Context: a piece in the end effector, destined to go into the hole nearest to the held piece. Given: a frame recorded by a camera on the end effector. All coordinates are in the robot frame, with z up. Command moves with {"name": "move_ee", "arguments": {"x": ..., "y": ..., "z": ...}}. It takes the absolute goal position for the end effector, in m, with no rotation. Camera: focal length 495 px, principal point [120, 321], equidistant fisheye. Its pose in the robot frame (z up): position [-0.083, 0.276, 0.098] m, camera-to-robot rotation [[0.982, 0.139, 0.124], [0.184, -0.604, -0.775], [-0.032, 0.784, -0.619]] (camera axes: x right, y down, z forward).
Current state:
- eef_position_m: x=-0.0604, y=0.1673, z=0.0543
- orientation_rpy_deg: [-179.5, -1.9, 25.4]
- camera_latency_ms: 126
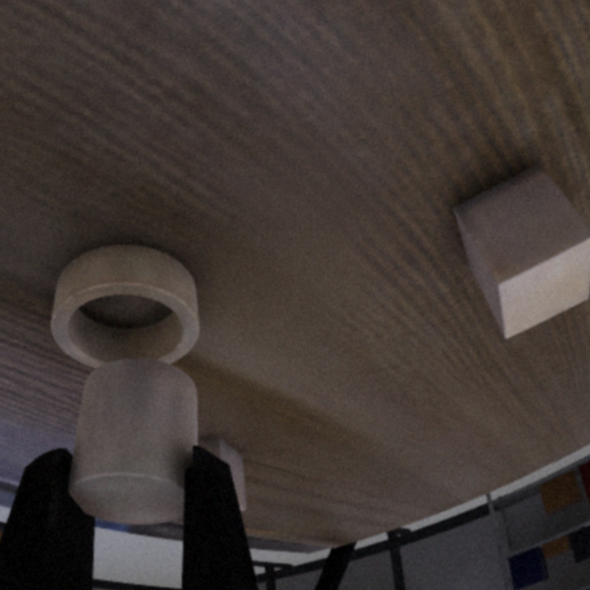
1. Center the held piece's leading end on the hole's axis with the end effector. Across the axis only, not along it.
{"name": "move_ee", "arguments": {"x": -0.0649, "y": 0.1664, "z": 0.0543}}
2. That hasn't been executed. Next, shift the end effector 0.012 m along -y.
{"name": "move_ee", "arguments": {"x": -0.0604, "y": 0.1553, "z": 0.0543}}
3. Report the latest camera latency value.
126 ms
